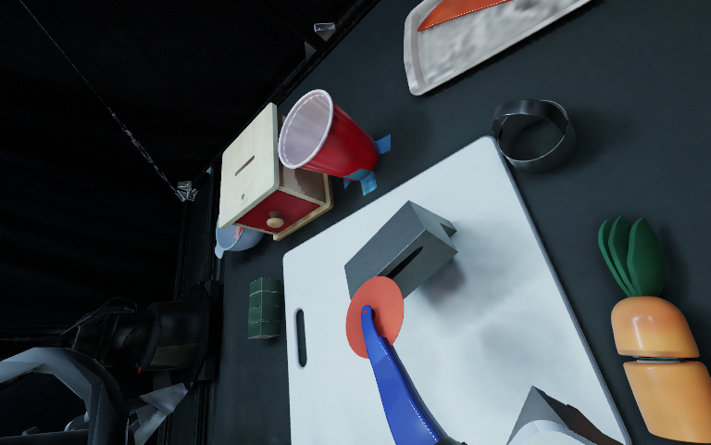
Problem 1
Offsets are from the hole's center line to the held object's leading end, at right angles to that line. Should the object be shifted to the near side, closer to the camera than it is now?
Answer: Yes

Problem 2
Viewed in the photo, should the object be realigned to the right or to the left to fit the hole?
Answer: Right

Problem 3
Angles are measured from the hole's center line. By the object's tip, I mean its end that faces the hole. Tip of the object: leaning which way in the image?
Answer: Left

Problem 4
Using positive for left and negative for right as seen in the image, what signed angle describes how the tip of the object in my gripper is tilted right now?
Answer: 11°

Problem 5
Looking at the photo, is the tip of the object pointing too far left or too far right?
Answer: It's pointing too far left.
